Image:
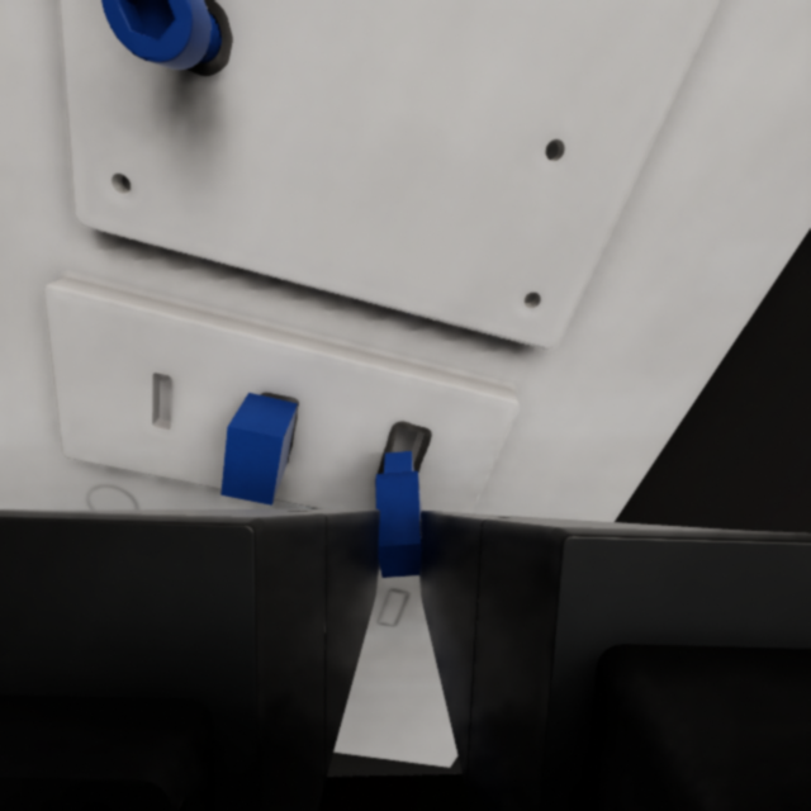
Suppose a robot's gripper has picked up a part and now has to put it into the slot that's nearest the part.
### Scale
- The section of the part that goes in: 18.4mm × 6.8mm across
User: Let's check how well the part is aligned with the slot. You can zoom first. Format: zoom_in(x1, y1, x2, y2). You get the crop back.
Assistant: zoom_in(290, 380, 520, 610)
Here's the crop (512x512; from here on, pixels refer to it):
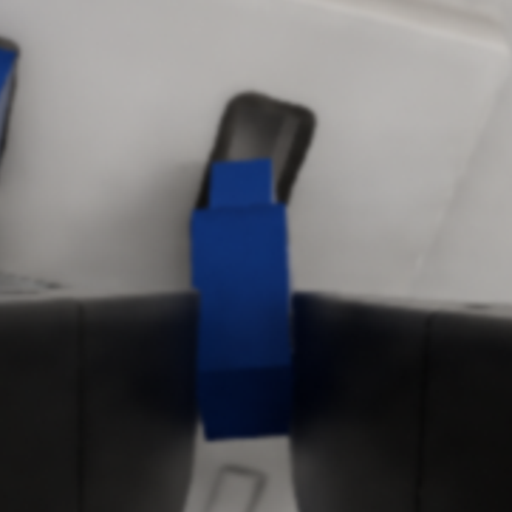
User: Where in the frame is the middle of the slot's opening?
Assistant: (251, 175)
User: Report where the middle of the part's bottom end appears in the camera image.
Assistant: (249, 223)
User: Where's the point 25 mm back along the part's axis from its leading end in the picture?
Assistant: (247, 392)
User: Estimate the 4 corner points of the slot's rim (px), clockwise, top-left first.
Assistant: (242, 105), (303, 119), (259, 240), (203, 228)
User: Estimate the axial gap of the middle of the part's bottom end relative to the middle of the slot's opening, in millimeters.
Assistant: 8.7 mm
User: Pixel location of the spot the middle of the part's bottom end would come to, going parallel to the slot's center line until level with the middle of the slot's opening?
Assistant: (250, 179)
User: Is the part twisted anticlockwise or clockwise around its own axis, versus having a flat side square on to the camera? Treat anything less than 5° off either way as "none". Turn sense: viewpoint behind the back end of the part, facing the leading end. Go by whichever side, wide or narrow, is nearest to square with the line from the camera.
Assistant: anticlockwise
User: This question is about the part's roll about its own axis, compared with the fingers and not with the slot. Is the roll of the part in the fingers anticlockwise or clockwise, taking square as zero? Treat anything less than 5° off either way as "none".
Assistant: anticlockwise
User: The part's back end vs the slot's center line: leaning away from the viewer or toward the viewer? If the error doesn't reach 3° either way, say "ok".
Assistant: ok
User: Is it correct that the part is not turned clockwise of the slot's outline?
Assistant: Yes
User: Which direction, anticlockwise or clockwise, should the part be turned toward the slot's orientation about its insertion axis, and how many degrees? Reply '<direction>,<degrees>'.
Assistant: clockwise,21.2
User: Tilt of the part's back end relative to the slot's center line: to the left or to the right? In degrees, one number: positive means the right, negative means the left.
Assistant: -0.3
